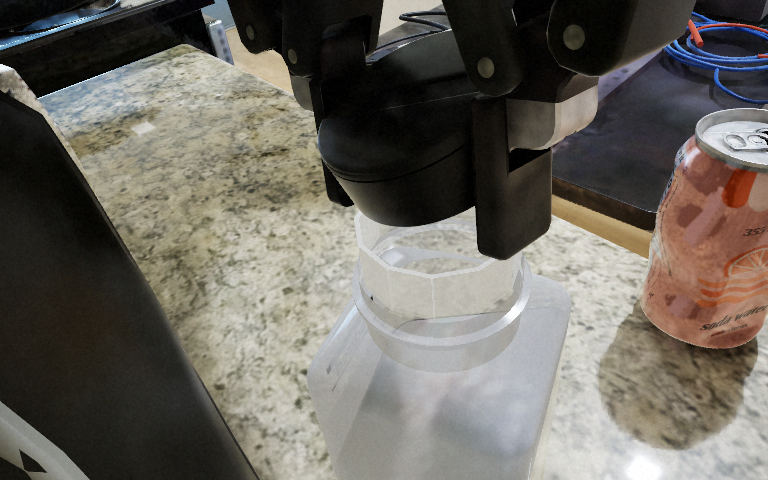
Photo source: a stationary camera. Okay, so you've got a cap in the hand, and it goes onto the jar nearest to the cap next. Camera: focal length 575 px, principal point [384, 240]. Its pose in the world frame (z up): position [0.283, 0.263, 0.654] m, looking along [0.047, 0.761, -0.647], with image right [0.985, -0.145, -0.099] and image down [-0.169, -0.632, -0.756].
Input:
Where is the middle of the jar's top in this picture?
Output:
[437, 218]
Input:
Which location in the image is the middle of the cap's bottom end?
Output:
[439, 153]
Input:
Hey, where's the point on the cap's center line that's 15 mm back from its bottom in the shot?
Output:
[416, 110]
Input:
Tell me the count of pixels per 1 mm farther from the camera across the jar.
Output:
2.3
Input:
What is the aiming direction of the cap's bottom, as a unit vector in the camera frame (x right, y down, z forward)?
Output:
[0.45, 0.63, 0.63]
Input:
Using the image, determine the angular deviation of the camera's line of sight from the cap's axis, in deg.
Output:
55
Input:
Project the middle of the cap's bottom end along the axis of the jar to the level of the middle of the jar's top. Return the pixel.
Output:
[441, 201]
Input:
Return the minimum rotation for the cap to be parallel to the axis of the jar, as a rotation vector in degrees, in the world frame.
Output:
[-1, 22, 0]
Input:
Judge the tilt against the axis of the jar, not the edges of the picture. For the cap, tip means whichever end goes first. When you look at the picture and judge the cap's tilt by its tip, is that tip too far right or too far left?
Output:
The tip is too far right.
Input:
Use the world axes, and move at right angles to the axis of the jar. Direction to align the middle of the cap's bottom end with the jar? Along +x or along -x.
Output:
-x
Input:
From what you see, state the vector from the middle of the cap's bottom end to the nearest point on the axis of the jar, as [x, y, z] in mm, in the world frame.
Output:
[-3.0, -7.3, 0.0]
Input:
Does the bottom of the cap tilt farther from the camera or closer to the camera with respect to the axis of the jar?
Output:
Farther
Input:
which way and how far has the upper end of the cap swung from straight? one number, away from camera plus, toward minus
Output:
-5°
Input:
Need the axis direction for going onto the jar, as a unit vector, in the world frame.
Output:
[0.00, 0.00, -1.00]
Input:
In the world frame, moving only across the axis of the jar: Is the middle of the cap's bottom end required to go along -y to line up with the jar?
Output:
Yes
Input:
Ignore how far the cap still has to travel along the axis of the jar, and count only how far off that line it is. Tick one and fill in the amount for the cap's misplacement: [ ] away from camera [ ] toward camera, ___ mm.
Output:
Away from camera, 8 mm
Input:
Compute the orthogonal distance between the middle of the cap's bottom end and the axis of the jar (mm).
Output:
8
